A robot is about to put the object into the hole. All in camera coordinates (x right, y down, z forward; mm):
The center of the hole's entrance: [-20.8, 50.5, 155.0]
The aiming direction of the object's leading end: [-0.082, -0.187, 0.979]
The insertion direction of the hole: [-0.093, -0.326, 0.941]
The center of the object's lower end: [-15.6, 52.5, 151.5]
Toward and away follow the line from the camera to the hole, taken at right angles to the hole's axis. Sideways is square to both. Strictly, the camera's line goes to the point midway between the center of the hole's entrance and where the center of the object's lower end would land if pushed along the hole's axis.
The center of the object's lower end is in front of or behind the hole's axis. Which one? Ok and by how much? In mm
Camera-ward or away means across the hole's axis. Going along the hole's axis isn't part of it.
0 mm
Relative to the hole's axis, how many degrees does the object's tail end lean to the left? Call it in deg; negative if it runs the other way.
+1
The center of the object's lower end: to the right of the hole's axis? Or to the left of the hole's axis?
right
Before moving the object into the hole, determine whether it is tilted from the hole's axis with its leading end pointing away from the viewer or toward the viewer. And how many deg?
away, 8 degrees
